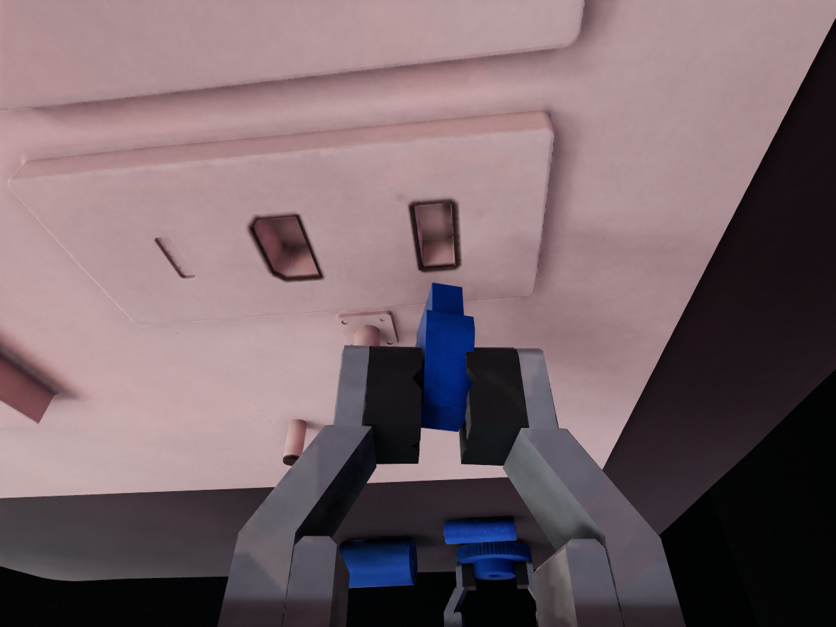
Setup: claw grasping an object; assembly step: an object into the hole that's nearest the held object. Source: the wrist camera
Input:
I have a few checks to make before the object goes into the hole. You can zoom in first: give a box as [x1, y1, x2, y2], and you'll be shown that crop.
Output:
[300, 180, 600, 480]
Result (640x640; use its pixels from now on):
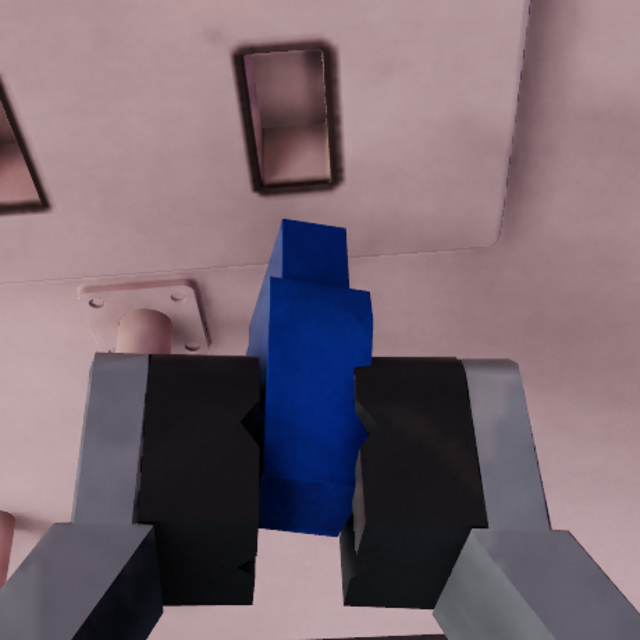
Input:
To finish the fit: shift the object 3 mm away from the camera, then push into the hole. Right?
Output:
No. That move goes the wrong way. Roll the object 17° counterclockwise, as seen from its back end. Move the object 3 mm towards the camera. Then guide it straight in.
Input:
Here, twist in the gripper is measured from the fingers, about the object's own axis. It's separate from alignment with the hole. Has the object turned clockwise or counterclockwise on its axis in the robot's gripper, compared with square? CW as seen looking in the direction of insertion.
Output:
clockwise
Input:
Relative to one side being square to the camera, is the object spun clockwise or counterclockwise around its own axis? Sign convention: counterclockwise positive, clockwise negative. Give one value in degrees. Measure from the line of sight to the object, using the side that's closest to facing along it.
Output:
-13
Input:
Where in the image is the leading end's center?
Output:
[294, 280]
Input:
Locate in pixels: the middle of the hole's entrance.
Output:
[289, 124]
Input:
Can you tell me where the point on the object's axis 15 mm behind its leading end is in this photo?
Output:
[297, 405]
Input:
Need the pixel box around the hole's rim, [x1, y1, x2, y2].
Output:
[241, 48, 332, 189]
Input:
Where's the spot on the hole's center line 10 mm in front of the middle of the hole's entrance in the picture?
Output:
[292, 187]
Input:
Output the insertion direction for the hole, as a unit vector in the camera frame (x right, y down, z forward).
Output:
[0.00, -0.77, 0.63]
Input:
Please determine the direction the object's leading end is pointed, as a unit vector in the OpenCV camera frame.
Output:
[0.01, -0.77, 0.64]
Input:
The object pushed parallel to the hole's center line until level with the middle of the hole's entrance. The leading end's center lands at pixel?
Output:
[289, 143]
